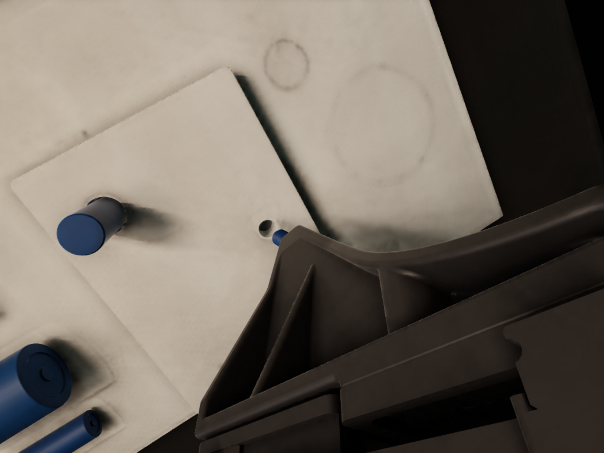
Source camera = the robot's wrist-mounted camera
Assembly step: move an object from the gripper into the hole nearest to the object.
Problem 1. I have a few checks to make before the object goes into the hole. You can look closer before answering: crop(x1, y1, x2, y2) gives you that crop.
crop(230, 170, 330, 270)
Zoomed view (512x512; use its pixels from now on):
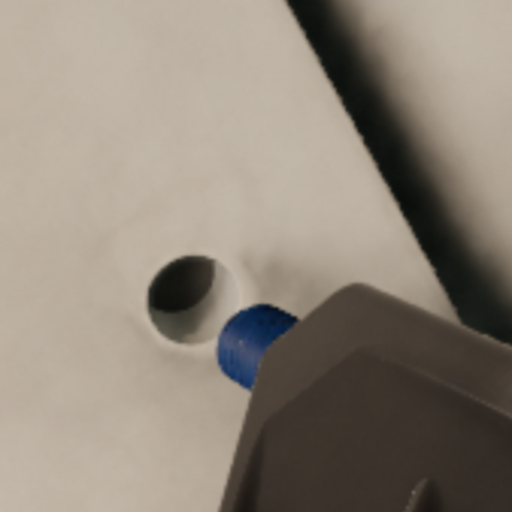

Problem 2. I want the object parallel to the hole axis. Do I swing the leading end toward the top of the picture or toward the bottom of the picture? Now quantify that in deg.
Unclear from this view: somewhere between 23° up and 8° down. I'd look again from closer, or from another side.

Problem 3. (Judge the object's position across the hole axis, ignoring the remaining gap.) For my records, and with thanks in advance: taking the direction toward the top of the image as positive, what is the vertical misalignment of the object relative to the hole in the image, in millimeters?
-1.2 mm

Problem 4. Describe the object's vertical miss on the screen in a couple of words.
Too far down

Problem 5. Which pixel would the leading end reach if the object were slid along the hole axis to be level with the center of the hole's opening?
[229, 310]

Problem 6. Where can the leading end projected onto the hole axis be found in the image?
[217, 333]

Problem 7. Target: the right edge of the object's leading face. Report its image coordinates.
[295, 339]

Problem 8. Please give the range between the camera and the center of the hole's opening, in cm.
18.5 cm

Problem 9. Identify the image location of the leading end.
[255, 344]

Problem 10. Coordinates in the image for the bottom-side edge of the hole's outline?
[194, 344]

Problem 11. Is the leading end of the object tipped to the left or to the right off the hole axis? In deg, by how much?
Hard to tell from this view: somewhere between 33° left and 3° left. A closer look or another angle would help.

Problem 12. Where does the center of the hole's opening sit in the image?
[193, 300]
